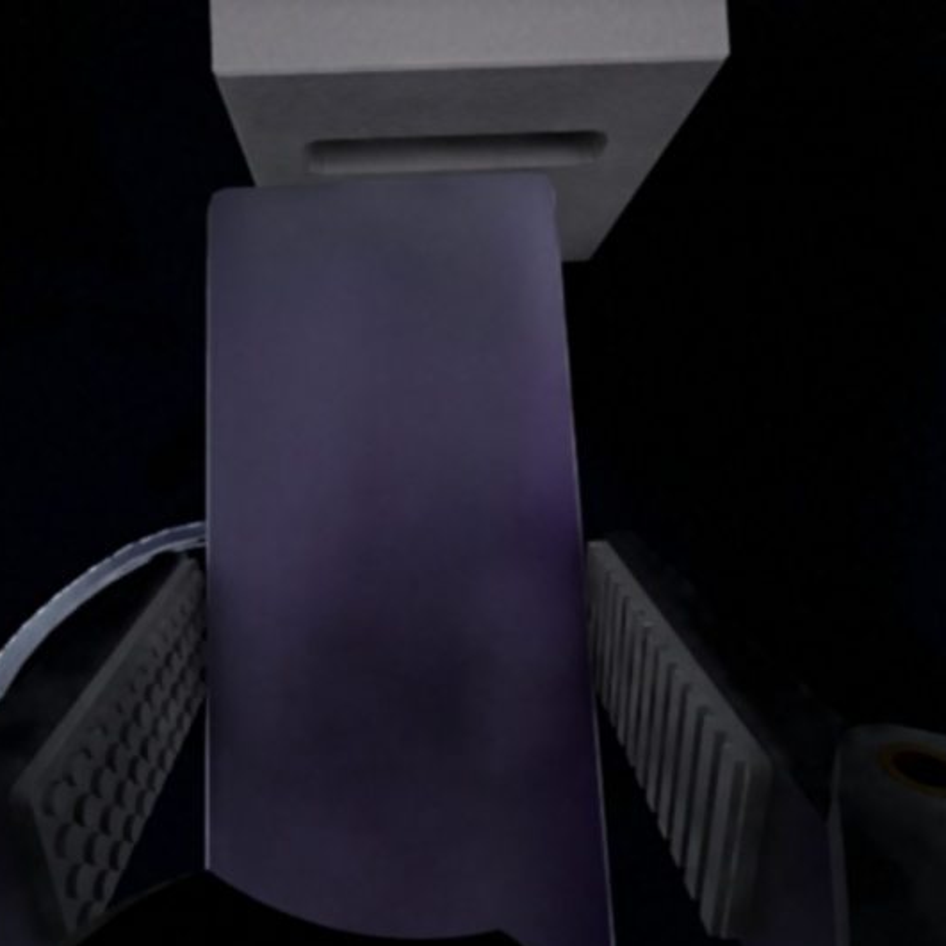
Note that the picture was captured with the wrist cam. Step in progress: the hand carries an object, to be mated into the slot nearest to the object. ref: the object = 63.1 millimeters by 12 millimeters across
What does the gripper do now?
Swing the object's back end 6° away from the viewer, pivoting on its leading end. Shift the object 14.7 mm to the right and 17.2 mm away from the viewer. Then slide it straight in.

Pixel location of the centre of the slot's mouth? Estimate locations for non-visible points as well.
(454, 153)

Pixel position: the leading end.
(380, 190)

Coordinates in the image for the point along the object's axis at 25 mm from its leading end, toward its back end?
(385, 317)

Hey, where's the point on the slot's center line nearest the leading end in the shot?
(458, 227)

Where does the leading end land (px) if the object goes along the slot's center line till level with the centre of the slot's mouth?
(377, 106)
